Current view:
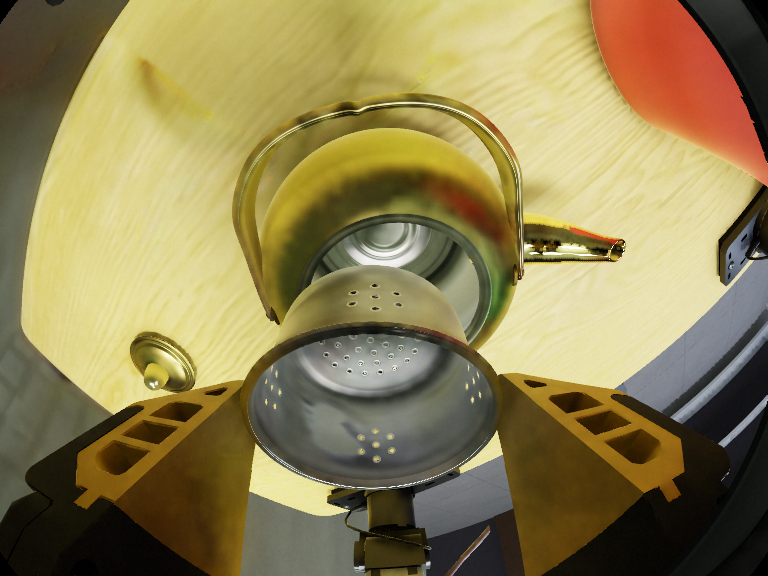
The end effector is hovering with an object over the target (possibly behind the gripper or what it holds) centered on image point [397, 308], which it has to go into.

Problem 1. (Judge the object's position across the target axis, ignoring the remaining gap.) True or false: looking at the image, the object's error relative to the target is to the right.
False

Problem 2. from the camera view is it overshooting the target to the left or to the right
to the left

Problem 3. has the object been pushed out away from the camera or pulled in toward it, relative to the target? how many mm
pushed out away from the camera, 3 mm

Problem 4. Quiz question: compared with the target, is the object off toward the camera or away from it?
Away from it

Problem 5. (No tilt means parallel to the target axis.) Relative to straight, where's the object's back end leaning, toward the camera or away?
It's leaning toward the camera.
